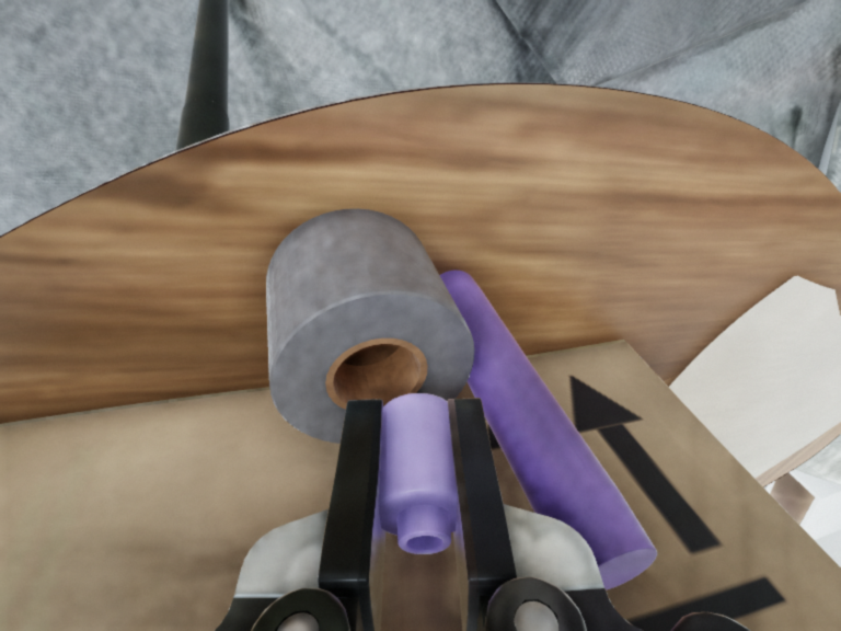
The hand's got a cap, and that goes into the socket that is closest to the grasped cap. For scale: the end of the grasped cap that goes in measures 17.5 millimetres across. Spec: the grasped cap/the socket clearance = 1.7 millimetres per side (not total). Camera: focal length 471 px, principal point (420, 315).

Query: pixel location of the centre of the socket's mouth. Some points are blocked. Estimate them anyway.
(378, 378)
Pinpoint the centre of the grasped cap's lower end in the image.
(417, 415)
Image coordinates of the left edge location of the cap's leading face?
(379, 420)
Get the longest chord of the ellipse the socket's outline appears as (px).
89 px
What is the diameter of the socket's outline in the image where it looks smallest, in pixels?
62 px
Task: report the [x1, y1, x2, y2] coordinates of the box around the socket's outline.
[333, 344, 420, 408]
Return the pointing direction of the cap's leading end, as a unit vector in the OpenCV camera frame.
[-0.03, -0.67, 0.74]
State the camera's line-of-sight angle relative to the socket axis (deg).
46 deg
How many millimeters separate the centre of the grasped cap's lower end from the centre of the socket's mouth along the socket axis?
16.2 mm
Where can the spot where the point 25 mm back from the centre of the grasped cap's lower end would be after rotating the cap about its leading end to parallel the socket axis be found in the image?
(456, 529)
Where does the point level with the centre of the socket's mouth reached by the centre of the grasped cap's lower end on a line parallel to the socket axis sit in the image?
(399, 362)
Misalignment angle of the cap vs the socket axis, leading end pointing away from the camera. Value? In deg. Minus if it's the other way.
-1
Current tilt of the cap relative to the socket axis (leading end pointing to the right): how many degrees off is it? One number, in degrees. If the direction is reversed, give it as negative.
+14
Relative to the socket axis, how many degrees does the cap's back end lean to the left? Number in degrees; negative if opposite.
+14
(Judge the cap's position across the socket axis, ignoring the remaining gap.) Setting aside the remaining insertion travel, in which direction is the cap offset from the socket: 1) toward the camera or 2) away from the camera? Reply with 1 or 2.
1
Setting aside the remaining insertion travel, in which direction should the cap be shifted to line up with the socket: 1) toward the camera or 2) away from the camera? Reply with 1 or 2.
2
